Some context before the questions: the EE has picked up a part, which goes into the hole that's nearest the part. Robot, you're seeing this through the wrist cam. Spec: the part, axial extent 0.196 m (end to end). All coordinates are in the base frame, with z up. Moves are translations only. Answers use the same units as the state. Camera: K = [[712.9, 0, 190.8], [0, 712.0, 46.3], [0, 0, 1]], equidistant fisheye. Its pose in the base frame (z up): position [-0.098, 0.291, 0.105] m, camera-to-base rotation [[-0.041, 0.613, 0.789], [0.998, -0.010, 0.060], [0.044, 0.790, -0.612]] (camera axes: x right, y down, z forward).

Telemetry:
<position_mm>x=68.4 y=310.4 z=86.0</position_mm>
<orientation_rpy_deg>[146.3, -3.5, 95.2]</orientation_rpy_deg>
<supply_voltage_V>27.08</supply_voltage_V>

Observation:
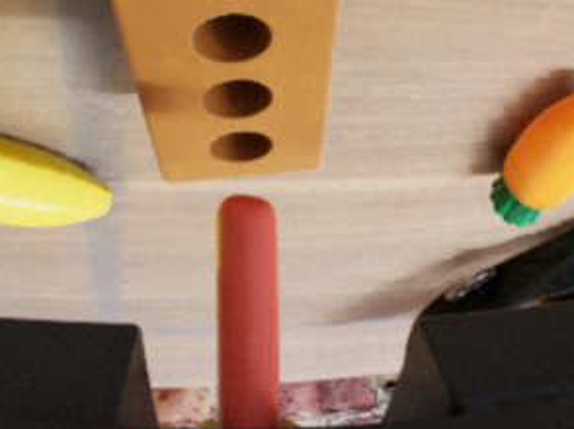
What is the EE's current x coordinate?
68.4 mm
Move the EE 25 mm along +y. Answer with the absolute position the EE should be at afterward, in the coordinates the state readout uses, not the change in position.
x=68.4 y=335.4 z=86.0
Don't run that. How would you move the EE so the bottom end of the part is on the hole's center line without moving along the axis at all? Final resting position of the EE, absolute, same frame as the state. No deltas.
x=72.7 y=311.1 z=86.0
